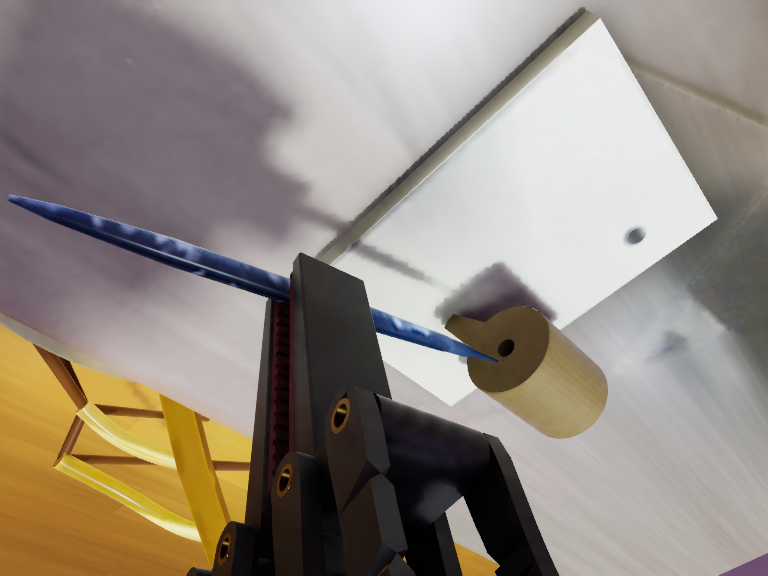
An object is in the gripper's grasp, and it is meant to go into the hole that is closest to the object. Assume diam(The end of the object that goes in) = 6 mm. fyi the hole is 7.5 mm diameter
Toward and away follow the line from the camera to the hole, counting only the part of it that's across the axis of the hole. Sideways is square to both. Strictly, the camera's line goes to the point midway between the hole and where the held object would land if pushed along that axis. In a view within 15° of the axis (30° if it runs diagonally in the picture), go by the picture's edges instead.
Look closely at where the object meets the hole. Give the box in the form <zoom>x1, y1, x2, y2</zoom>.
<zoom>440, 300, 540, 400</zoom>
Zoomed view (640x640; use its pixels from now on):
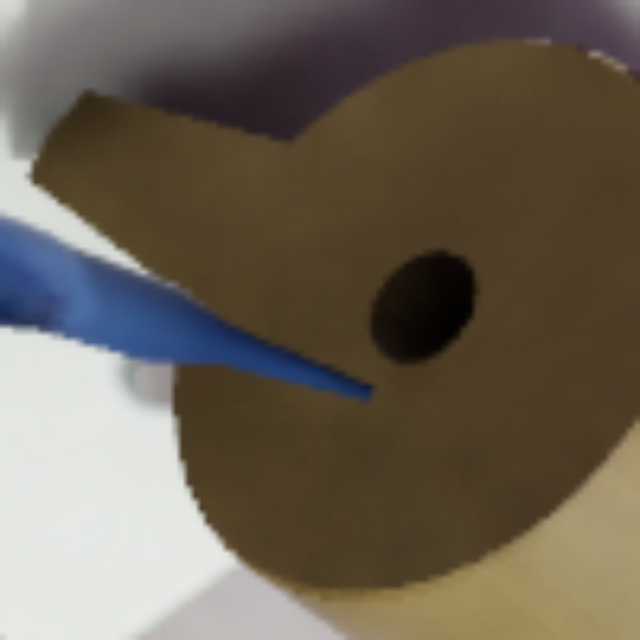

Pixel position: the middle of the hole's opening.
[422, 307]

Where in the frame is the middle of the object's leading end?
[368, 392]

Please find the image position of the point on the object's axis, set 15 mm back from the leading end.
[183, 331]

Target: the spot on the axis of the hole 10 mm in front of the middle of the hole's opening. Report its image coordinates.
[326, 229]

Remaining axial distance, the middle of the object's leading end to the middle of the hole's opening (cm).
0.23 cm

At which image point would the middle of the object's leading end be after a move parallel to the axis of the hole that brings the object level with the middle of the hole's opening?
[389, 409]

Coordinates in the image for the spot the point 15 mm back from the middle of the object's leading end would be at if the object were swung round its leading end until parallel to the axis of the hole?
[217, 275]

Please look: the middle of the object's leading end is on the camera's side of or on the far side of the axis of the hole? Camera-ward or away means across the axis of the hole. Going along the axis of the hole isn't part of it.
Camera's side

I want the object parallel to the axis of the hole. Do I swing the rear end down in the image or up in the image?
Up

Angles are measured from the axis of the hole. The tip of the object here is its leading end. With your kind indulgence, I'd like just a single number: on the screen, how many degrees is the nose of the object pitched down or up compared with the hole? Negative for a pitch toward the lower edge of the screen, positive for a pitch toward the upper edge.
+14°
